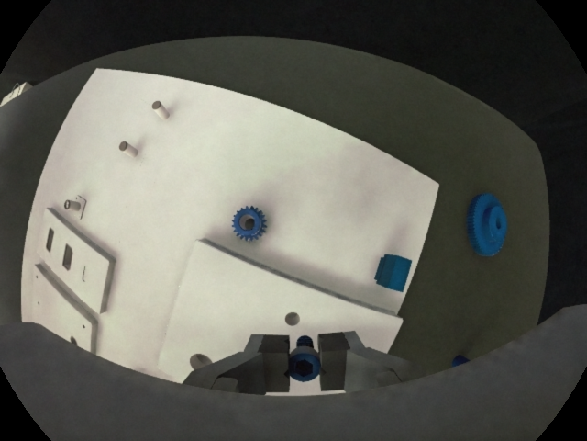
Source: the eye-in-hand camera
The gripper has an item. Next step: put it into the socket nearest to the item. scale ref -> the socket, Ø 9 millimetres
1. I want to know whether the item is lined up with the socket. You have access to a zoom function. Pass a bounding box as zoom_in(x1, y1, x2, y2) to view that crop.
zoom_in(250, 270, 360, 380)
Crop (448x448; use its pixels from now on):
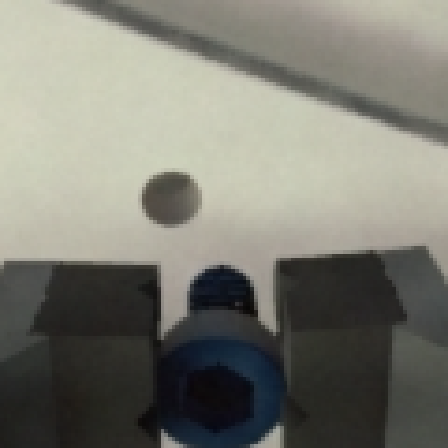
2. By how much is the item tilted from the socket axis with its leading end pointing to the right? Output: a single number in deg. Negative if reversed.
6
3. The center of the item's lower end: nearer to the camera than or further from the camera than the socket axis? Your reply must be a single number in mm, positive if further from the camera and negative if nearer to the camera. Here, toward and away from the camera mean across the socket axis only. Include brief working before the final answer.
Leading end at [221, 294], socket at [171, 199]
Gap along the axis ≈ 34.2 mm
Pushed straight in, it lands at [195, 199]
Its miss has a component of 4.9 px further from the camera
Scale that way ≈ 5.94 px/mm
Offset = 4.9 / 5.94 = 0.8 mm
Answer: 0.8
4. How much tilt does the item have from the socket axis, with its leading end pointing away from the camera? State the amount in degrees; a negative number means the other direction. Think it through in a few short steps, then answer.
Leading end at [221, 294]
20 mm back along its center line: [219, 362]
If it were straight, that would be at [244, 378]
The difference has a component of 19.9 px nearer to the camera
At about 8.16 px/mm, that's 19.9 / 8.16 = 2.4 mm
Its tail end leans asin(2.4 / 20) = 7° that way, so its leading end points further from the camera
Answer: 7
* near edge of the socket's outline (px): [165, 172]
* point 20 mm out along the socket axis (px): [181, 249]
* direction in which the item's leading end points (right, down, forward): [0.06, 0.18, 0.98]
